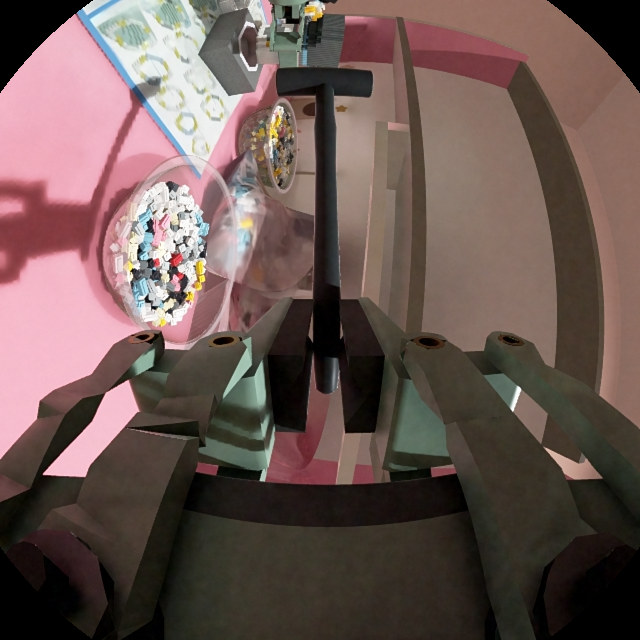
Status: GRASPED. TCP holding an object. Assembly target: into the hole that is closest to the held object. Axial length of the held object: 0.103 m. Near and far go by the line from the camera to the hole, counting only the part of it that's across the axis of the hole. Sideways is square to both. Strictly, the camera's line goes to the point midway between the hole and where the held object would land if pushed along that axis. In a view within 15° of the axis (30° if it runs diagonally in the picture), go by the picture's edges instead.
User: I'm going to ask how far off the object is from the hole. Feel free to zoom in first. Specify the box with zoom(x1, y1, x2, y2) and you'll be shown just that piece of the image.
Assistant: zoom(200, 0, 370, 170)
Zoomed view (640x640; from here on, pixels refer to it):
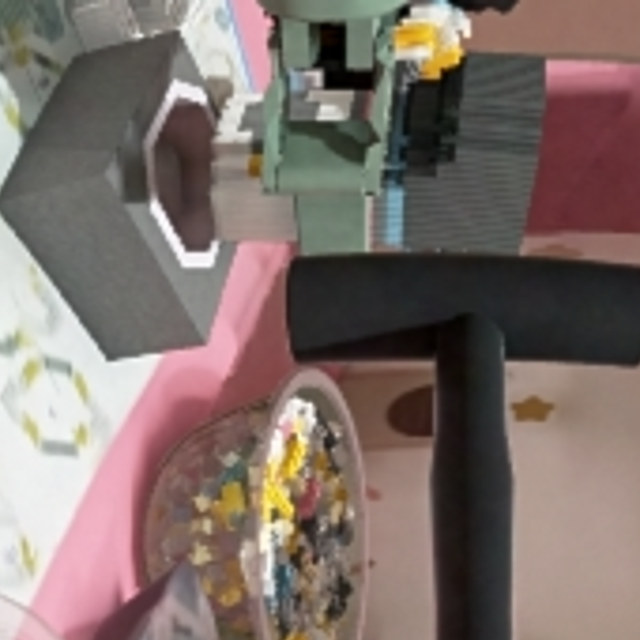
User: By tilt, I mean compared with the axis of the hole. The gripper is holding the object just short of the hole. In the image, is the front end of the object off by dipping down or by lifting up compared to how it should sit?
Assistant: up
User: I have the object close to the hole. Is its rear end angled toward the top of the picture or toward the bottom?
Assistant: Bottom
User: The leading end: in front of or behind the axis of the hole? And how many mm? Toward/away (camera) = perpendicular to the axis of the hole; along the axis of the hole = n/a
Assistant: Hard to tell from this view: somewhere between 6.0 mm in front and 9.0 mm behind. I'd look again from closer, or from another side.
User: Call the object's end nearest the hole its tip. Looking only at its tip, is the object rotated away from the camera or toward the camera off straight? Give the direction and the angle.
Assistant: Toward the camera, 10°
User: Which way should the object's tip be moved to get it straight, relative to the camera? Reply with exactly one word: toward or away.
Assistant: away
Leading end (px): [226, 169]
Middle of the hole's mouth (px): [192, 174]
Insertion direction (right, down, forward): [-0.99, -0.12, 0.13]
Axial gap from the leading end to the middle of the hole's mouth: 12.3 mm
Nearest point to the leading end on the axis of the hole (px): [225, 168]
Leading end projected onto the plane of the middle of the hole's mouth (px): [194, 175]
